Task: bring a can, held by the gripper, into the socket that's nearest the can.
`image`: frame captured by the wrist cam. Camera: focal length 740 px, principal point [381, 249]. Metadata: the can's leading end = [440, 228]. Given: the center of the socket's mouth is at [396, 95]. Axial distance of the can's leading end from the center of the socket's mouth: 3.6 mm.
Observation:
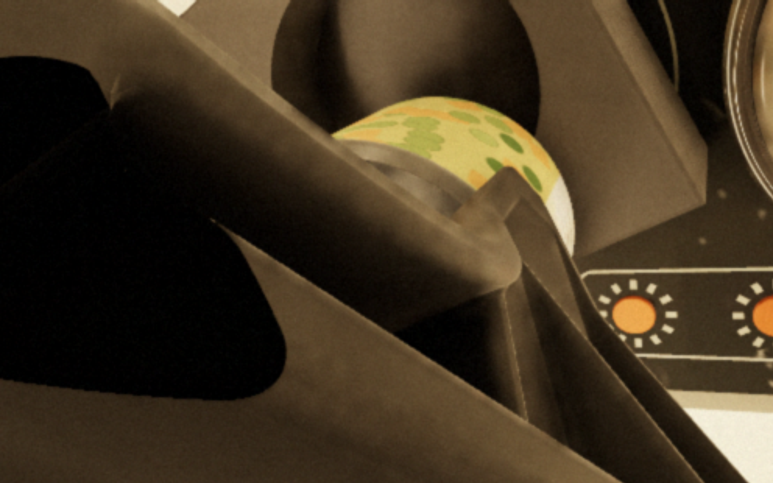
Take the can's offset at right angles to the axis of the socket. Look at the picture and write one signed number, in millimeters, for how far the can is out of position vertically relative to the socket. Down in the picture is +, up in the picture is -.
+30.4 mm

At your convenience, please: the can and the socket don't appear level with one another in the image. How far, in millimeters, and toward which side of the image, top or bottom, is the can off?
Toward the bottom, 30.4 mm

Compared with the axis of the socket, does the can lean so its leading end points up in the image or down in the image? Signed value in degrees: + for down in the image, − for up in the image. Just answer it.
5

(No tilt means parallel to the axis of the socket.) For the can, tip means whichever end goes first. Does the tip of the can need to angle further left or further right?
Further right

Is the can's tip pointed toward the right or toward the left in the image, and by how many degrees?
Toward the left, 2°
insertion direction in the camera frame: [0.38, -0.41, 0.83]
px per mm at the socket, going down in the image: 4.2
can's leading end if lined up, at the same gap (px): [391, 99]
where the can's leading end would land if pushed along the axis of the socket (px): [444, 222]
